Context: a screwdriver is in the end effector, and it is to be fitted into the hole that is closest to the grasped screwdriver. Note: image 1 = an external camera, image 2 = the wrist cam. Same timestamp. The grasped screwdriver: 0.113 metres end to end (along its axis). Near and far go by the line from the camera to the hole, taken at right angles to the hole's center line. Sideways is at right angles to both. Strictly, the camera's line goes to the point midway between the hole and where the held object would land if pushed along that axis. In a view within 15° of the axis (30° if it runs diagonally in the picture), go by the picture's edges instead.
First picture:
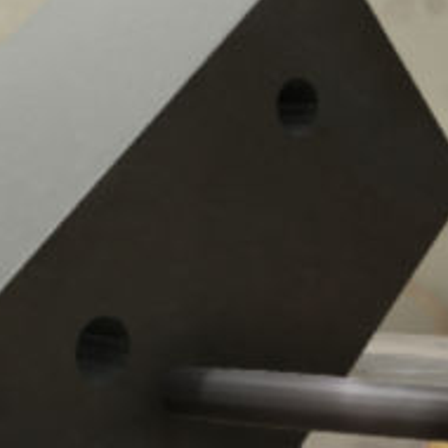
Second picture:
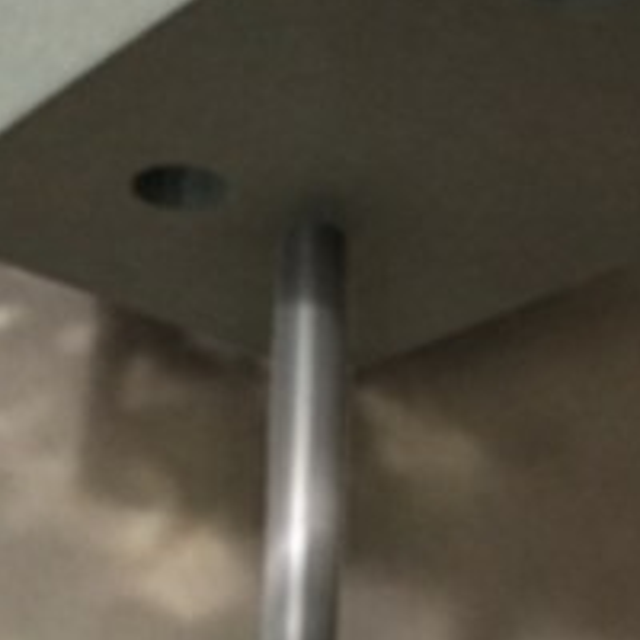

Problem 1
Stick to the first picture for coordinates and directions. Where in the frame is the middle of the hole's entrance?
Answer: (103, 349)

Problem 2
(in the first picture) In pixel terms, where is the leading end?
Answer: (171, 391)

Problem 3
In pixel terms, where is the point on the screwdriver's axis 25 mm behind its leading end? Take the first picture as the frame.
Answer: (375, 408)

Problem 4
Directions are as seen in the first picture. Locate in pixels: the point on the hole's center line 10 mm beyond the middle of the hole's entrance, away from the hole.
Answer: (170, 364)

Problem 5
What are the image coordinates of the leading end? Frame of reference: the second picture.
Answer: (314, 228)

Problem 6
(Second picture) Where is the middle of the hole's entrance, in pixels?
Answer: (180, 188)

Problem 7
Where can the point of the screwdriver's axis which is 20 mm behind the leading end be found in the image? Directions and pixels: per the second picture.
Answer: (307, 512)

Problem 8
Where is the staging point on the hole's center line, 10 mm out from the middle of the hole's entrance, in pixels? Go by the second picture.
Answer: (165, 331)

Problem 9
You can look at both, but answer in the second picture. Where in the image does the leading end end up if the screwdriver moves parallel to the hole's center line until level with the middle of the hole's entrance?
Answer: (314, 217)

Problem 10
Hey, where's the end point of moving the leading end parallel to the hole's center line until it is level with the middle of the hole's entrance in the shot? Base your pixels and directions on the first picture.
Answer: (165, 389)

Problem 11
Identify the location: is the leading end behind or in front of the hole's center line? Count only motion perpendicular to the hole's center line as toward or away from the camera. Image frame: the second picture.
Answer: behind

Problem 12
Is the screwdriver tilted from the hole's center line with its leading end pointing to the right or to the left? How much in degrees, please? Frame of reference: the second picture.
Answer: left, 3°

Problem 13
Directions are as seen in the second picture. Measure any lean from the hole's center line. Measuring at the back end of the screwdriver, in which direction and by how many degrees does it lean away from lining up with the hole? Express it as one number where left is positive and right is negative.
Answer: -3°

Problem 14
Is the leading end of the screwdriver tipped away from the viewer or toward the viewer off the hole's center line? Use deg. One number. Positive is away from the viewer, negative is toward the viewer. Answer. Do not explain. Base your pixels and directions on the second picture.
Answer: 6

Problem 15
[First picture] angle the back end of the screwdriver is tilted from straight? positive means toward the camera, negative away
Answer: -3°

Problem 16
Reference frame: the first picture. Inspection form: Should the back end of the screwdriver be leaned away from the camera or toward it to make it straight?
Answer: The back end should be leaned 3° toward the camera.
